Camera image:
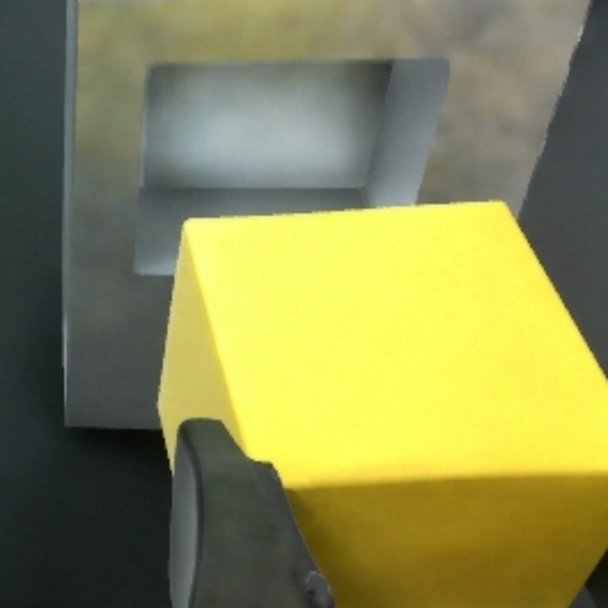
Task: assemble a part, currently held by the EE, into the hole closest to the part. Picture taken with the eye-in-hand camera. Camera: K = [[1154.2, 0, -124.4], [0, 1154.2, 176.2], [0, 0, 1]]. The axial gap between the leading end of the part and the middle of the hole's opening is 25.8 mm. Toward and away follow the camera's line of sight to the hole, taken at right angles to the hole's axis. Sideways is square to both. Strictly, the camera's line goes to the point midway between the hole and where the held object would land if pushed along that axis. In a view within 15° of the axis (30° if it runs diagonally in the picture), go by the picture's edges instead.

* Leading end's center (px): (315, 309)
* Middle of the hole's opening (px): (279, 175)
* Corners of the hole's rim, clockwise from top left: (146, 61), (455, 58), (397, 278), (132, 274)
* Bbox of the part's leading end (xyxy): [154, 196, 508, 403]
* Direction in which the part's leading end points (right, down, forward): [0.00, -0.68, 0.73]
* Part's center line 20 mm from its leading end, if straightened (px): (349, 444)
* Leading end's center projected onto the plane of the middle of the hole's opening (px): (280, 175)

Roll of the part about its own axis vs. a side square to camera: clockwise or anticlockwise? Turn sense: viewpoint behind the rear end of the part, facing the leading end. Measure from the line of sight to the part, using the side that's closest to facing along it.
Clockwise

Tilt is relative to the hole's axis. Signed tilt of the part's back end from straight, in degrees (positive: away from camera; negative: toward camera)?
+7°

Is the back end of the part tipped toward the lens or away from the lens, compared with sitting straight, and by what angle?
Away from the lens, 7°

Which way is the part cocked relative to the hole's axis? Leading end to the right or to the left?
Left

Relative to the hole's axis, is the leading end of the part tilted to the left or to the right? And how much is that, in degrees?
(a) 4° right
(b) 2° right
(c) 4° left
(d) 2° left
c

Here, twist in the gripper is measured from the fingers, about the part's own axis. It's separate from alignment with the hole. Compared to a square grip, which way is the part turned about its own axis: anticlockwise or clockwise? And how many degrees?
1° anticlockwise
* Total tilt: 8°
